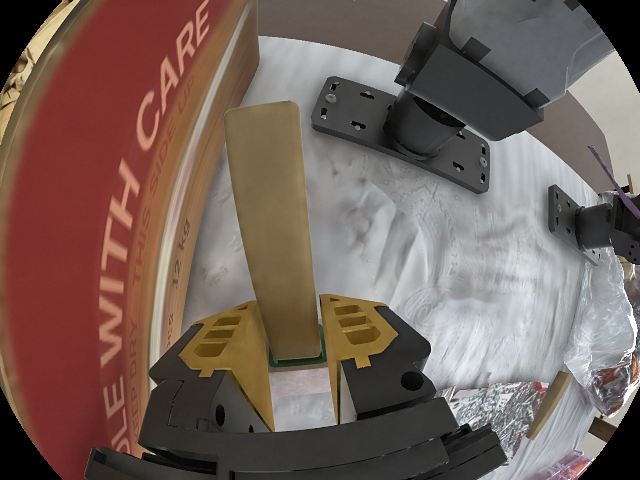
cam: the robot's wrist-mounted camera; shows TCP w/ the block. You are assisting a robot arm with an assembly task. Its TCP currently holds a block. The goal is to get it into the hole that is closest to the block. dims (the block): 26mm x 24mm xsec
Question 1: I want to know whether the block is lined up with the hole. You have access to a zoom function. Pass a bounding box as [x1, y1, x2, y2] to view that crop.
[210, 190, 480, 460]
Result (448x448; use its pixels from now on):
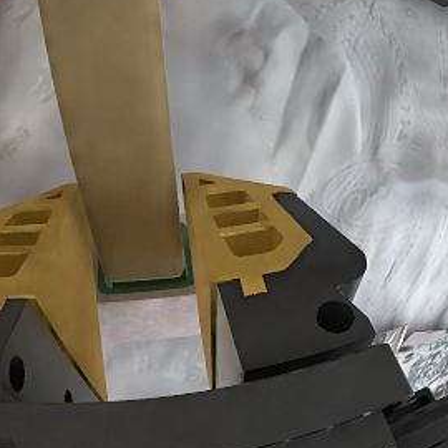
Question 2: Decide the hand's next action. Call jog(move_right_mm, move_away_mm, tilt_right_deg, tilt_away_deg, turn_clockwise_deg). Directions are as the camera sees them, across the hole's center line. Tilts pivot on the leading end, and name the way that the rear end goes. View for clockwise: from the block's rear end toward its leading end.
jog(-0.1, 3.9, 0, -2, -2)
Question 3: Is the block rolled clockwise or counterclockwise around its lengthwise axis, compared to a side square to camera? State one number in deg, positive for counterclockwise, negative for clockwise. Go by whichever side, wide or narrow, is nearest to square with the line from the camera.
-7
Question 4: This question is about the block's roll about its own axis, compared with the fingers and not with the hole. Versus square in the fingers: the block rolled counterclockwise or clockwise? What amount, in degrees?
clockwise, 2°
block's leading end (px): (144, 255)
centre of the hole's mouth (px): (144, 256)
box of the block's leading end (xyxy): [107, 228, 184, 284]
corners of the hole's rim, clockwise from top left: (106, 233), (180, 226), (189, 281), (104, 289)
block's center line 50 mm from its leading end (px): (122, 132)
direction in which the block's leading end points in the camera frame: [0.07, 0.90, 0.42]
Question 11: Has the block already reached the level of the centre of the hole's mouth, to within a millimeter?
no
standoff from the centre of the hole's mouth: 0.51 cm
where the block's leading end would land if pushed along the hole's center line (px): (146, 264)
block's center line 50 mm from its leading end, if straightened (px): (122, 134)
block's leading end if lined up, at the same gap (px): (142, 247)
